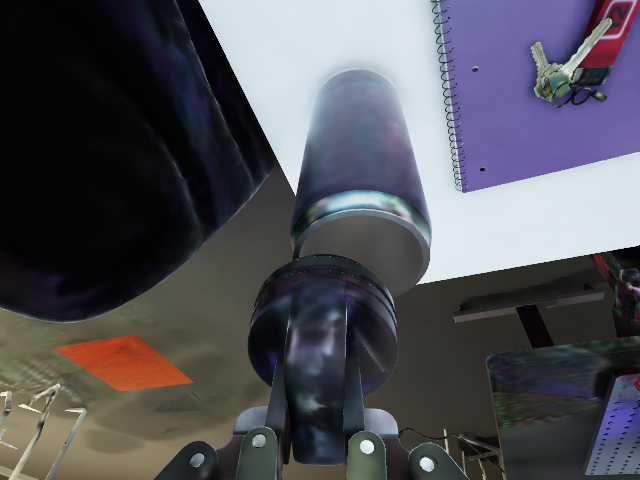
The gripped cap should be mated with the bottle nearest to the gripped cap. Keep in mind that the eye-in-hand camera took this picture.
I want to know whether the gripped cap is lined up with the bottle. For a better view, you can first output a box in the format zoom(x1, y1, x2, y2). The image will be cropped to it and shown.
zoom(160, 110, 500, 450)
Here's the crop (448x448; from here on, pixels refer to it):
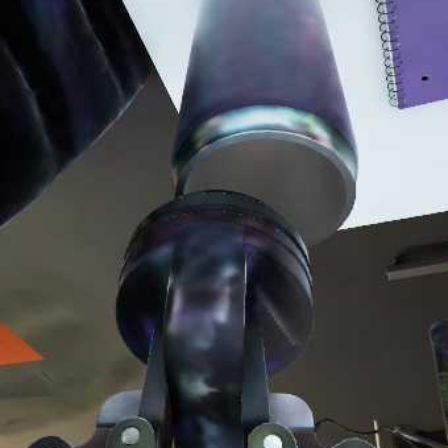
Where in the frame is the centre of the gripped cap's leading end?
[217, 257]
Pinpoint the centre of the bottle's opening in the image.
[263, 201]
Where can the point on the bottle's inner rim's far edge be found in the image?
[260, 251]
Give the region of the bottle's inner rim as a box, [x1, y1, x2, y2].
[183, 138, 346, 250]
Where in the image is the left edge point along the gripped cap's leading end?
[138, 255]
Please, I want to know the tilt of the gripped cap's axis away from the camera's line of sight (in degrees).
39 deg
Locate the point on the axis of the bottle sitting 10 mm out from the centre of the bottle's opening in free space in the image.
[264, 218]
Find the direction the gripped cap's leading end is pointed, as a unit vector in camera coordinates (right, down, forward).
[0.06, -0.48, 0.88]
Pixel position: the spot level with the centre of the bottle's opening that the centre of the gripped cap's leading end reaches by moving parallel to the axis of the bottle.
[219, 228]
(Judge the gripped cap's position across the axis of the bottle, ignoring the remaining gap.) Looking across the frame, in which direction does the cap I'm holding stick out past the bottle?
To the left.
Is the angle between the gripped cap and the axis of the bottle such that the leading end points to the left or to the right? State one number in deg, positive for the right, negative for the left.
-1
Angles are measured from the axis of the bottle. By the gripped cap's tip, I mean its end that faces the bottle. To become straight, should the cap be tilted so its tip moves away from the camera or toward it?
It should be tilted so its tip moves toward the camera.
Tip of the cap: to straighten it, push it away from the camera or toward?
Toward
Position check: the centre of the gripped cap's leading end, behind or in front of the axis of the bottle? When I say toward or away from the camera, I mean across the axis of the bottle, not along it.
Behind
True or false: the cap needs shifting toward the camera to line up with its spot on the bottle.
True
